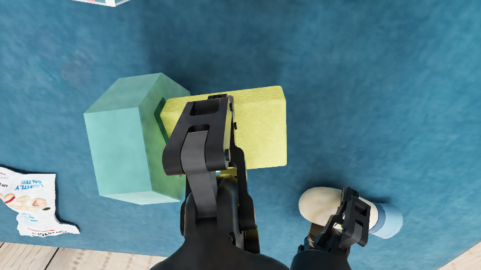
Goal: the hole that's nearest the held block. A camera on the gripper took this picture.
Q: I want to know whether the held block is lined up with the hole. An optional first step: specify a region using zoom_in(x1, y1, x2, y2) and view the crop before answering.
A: zoom_in(120, 20, 310, 210)
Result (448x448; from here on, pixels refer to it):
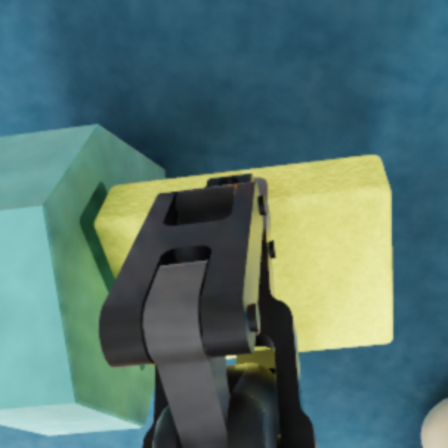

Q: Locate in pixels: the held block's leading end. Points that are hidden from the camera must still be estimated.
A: (129, 280)

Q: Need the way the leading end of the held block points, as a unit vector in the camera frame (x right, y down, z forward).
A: [-0.99, 0.10, 0.07]

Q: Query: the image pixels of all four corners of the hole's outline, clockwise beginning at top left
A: (101, 178), (156, 324), (142, 374), (78, 220)

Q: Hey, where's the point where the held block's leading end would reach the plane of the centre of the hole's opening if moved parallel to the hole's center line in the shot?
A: (125, 281)

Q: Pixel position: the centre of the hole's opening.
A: (123, 280)

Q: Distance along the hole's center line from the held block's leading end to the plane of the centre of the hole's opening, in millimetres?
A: 1.6 mm

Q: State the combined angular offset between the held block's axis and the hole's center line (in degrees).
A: 1
